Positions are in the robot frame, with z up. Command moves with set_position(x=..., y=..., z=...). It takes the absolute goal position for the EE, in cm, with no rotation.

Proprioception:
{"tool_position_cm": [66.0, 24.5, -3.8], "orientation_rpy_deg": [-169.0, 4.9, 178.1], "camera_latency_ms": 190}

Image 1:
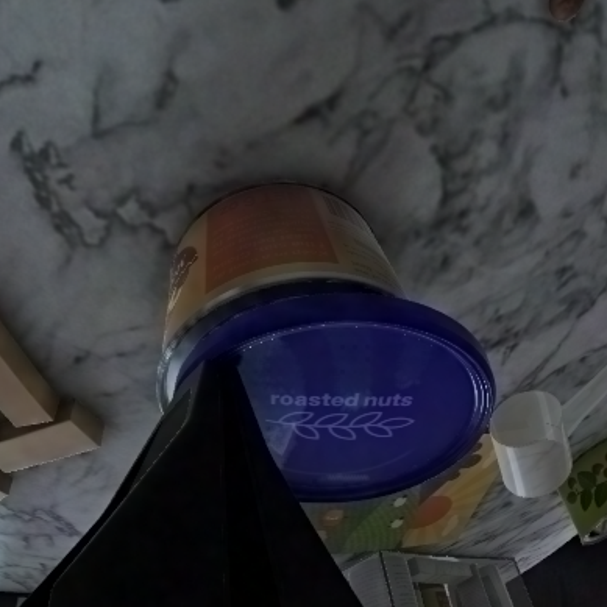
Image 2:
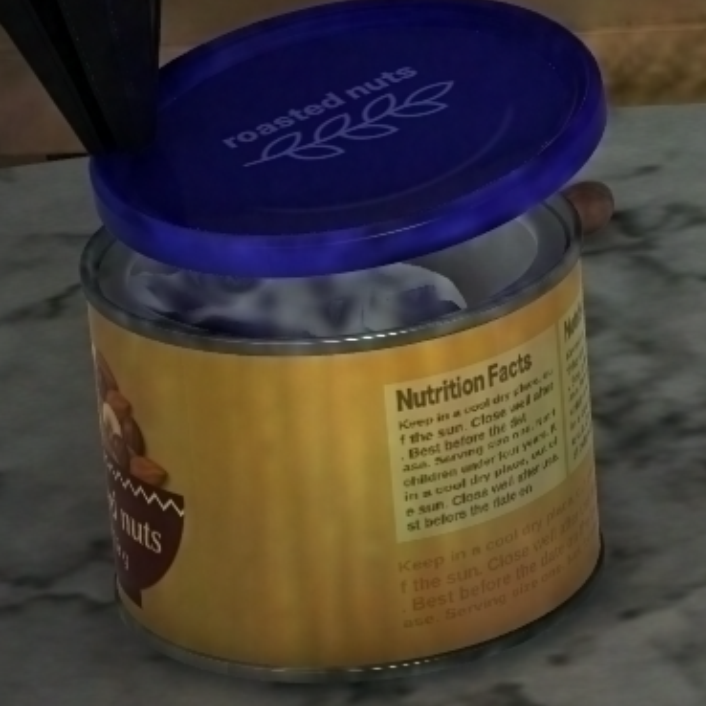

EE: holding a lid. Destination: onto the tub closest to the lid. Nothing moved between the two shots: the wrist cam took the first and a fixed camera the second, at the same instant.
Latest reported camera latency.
190 ms
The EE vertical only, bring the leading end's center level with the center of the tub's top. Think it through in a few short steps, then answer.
Now at [66.0, 24.5, -3.8]
Move by [0.0, 0.0, -1.3]
x: 66.0 + 0.0 = 66.0
y: 24.5 + 0.0 = 24.5
z: -3.8 - 1.3 = -5.1
=> set_position(x=66.0, y=24.5, z=-5.1)
